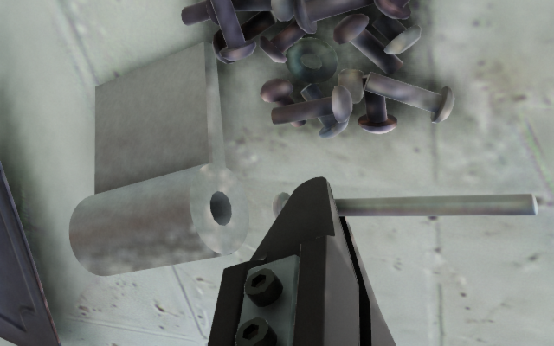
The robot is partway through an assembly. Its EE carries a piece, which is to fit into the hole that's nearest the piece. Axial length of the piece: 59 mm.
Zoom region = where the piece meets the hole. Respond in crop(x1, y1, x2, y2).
crop(160, 40, 460, 340)
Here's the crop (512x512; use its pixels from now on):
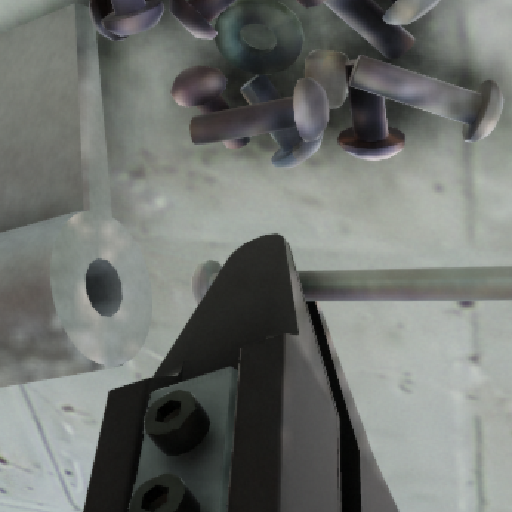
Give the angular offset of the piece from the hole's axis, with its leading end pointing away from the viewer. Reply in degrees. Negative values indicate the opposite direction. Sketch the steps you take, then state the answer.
If it were straight, the piece would be seen about 57° from end-on
It's seen about 47° from end-on
Its tail end leans 57 - 47 = 10° toward the viewer, so its leading end points away from the viewer
Answer: 10
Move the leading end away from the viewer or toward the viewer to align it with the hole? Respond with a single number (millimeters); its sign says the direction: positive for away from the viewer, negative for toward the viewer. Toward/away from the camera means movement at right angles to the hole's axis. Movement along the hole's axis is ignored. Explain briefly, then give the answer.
Leading end at [199, 285], hole at [104, 287]
Gap along the axis ≈ 13.8 mm
Pushed straight in, it lands at [120, 302]
Its miss has a component of 12.3 px away from the viewer
Scale that way ≈ 4.41 px/mm
Offset = 12.3 / 4.41 = 2.8 mm
Answer: -2.8
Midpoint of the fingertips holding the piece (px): [273, 251]
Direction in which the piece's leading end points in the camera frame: [-0.73, 0.05, 0.68]
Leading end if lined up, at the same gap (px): [184, 269]
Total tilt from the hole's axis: 13 deg
